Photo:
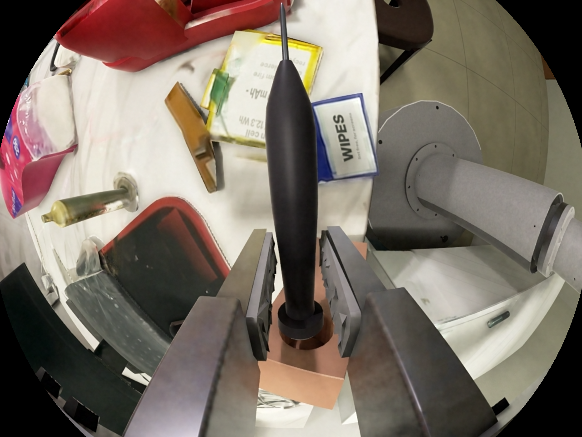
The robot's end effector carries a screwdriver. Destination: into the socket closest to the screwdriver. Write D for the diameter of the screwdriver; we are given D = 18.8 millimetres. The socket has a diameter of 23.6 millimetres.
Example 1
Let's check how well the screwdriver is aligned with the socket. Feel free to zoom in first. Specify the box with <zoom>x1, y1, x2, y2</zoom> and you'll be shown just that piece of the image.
<zoom>220, 120, 510, 410</zoom>
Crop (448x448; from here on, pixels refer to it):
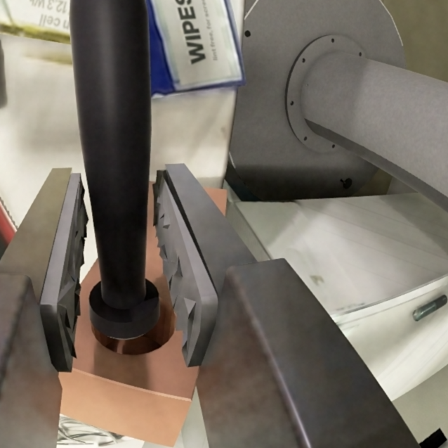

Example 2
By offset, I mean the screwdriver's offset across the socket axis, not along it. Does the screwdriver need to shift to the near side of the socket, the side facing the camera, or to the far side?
far

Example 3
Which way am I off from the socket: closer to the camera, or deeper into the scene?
Closer to the camera.

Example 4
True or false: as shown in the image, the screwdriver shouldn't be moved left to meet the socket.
True

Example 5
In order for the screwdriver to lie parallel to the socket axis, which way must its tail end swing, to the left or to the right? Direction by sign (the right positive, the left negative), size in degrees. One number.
0.8

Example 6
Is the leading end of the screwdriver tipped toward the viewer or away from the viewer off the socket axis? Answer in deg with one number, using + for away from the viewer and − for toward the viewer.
-1.4

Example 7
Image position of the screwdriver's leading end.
(124, 316)

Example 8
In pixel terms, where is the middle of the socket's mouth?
(133, 320)

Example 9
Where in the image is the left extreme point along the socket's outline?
(90, 320)

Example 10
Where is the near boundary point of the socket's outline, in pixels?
(134, 355)

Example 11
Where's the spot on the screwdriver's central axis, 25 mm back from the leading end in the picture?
(121, 245)

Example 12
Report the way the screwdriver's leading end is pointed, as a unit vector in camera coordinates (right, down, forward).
[0.06, 0.94, 0.33]

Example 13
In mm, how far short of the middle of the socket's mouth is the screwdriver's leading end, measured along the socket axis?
2.6 mm

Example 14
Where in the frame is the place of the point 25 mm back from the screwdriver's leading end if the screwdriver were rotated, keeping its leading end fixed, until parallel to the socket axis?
(122, 246)

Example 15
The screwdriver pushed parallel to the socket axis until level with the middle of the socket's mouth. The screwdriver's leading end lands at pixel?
(125, 322)

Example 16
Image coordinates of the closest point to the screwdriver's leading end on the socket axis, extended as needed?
(133, 314)
